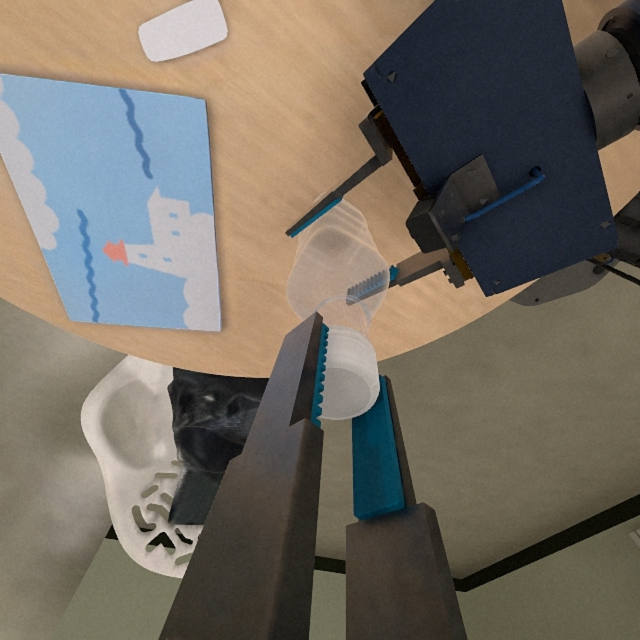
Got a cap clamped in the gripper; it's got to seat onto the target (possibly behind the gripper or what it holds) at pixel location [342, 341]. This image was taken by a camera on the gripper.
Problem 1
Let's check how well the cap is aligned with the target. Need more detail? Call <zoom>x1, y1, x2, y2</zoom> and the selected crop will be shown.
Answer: <zoom>230, 250, 420, 440</zoom>
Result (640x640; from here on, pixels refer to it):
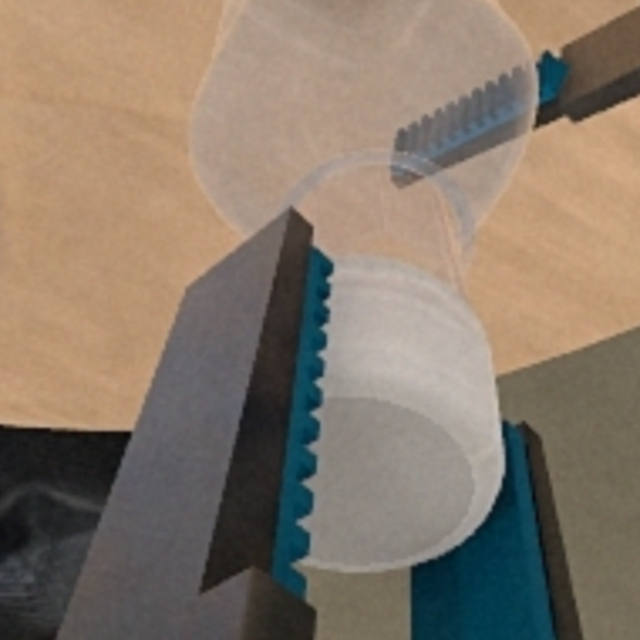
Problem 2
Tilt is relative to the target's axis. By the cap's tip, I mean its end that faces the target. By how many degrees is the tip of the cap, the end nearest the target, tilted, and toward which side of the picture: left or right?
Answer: 4° to the right
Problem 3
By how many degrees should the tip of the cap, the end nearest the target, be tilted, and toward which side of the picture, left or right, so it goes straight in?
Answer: 4° to the left
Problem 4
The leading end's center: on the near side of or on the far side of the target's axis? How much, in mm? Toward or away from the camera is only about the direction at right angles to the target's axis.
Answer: 7.7 mm to the near side
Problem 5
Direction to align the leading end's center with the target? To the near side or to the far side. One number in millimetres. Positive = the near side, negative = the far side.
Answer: -7.7
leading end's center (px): x=355, y=351
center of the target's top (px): x=377, y=307
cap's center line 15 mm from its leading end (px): x=351, y=439
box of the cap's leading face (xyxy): [229, 246, 483, 441]
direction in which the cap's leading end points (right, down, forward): [0.07, -0.56, 0.83]
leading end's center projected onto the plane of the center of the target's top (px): x=350, y=266
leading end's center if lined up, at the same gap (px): x=385, y=394
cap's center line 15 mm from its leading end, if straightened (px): x=360, y=438
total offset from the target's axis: 8.4 mm
